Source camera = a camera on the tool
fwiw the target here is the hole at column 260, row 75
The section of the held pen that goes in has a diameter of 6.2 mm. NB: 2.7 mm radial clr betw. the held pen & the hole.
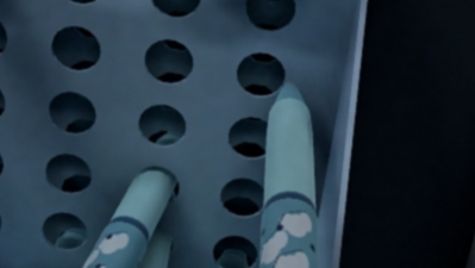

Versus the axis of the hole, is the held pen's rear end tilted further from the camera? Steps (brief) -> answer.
Leading end at x=289, y=85
50 mm back along its center line: x=289, y=212
If it were straight, that would be at x=288, y=191
The difference has a component of 22.3 px further from the camera
At about 4.42 px/mm, that's 22.3 / 4.42 = 5.0 mm
Its rear end leans asin(5.0 / 50) = 6° that way, so its leading end points nearer to the camera
Answer: Yes
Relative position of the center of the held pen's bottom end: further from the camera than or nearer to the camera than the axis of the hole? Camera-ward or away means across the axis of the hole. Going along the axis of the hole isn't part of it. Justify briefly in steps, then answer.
Leading end at x=289, y=85, hole at x=260, y=75
Gap along the axis ≈ 1.7 mm
Pushed straight in, it lands at x=289, y=82
Its miss has a component of 6.0 px further from the camera
Scale that way ≈ 3.83 px/mm
Offset = 6.0 / 3.83 = 1.6 mm
Answer: Further
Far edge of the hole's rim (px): x=260, y=97
